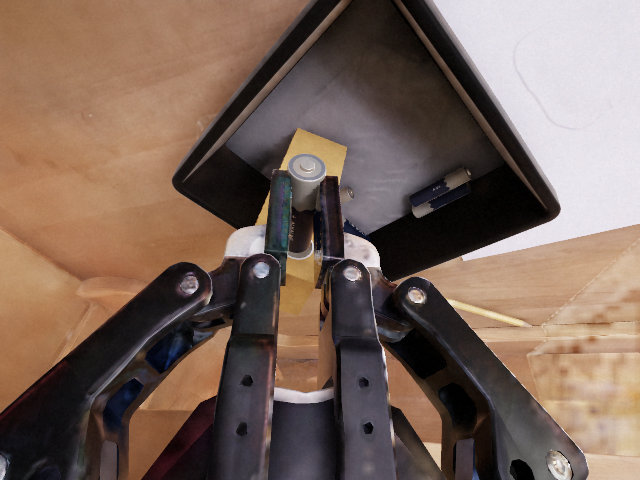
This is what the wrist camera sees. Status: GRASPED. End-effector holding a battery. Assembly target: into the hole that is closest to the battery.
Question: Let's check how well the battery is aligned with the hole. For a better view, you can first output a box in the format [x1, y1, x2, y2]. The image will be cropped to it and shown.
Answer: [260, 150, 390, 280]
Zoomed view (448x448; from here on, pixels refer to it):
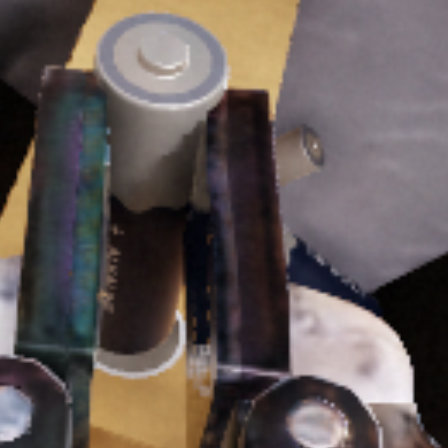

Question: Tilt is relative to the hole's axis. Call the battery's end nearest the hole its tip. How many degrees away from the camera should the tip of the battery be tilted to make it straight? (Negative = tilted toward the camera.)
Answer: -7.3°

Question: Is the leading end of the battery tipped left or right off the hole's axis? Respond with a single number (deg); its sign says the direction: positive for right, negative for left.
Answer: 7.8

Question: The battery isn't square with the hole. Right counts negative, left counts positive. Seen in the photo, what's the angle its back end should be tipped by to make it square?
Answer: -7.8°

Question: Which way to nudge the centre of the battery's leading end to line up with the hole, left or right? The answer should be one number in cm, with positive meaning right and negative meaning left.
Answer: 0.05

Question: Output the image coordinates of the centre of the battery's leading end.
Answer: (125, 313)

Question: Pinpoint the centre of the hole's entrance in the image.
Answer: (124, 323)

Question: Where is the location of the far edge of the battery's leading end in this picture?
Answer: (140, 274)

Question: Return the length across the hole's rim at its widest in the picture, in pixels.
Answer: 117 px

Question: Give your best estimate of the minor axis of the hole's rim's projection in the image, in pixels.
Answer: 90 px

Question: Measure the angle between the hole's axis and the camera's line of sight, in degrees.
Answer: 39.0°

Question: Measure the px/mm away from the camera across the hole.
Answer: 5.5

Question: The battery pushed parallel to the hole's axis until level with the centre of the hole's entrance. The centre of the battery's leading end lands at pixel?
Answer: (120, 323)
